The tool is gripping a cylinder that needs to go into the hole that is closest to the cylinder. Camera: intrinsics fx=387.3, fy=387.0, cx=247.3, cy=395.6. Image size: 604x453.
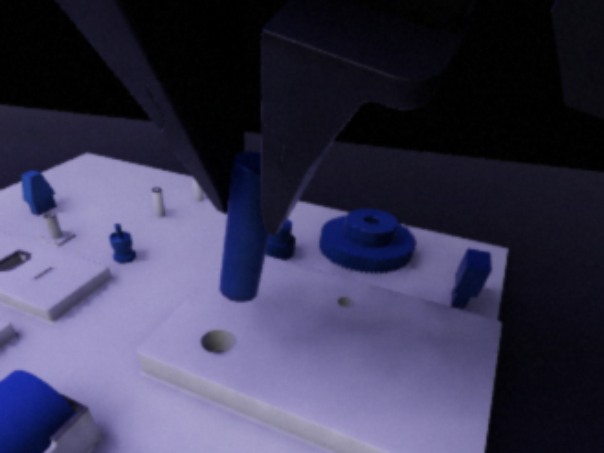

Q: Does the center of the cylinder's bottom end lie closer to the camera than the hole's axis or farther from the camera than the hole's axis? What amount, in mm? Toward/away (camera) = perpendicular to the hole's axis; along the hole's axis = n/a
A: Closer, 1 mm
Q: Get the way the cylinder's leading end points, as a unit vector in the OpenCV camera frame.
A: [-0.15, 0.61, 0.78]
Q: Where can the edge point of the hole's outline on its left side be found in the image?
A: (200, 341)
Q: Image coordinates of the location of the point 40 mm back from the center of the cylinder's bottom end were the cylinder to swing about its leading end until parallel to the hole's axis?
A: (237, 188)
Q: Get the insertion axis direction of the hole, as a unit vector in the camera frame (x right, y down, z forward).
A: [-0.01, 0.65, 0.76]
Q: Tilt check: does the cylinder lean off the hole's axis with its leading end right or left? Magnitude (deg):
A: Left, 8°
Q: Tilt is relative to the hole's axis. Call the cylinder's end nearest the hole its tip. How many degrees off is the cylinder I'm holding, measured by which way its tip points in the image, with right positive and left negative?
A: -8°
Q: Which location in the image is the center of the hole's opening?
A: (218, 340)
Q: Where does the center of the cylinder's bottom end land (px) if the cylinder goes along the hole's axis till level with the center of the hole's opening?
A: (238, 342)
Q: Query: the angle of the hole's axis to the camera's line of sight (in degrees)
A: 49°
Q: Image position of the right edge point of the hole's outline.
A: (236, 340)
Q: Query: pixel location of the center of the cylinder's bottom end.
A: (238, 290)
